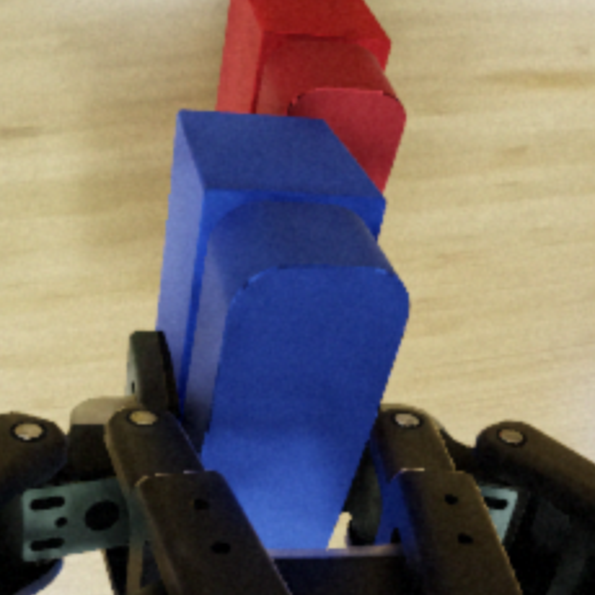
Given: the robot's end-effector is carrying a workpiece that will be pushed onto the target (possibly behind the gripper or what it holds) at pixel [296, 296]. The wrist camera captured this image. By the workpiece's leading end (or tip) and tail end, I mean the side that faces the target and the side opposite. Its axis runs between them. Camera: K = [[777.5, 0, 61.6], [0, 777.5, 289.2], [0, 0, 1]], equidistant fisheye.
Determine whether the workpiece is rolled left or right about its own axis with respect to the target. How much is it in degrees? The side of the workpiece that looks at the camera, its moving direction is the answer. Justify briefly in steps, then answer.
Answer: Across its leading end, its midline runs from (151, 362) to (277, 365)
Matched to the target, that would run from (151, 364) to (277, 364)
So it's rolled about 1° right
Final answer: 1° right
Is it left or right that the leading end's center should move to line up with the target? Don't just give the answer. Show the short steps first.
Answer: Leading end at (215, 364), target at (296, 296)
Gap along the axis ≈ 16.9 mm
Pushed straight on, it lands at (207, 311)
Its miss has a component of 89.7 px left
Scale that way ≈ 3.9 px/mm
Offset = 89.7 / 3.9 = 23.0 mm
Final answer: Right
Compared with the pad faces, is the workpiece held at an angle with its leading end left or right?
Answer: Left
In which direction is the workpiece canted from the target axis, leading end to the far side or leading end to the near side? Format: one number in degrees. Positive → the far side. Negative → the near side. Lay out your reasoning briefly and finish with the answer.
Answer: Leading end at (215, 364)
30 mm back along its center line: (234, 450)
If it were straight, that would be at (229, 472)
The difference has a component of 16.6 px to the near side
At about 2.29 px/mm, that's 16.6 / 2.29 = 7.2 mm
Its tail end leans asin(7.2 / 30) = 14° that way, so its leading end points to the far side
Final answer: 14
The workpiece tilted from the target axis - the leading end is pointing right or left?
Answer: Left
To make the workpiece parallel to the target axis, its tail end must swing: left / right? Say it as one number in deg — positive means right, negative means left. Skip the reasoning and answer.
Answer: -4
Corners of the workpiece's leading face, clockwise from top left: (177, 108), (325, 118), (234, 533), (130, 533)
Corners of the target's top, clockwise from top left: (287, 85), (417, 94), (295, 428), (207, 430)
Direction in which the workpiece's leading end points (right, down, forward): [0.02, -0.53, 0.85]
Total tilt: 15°
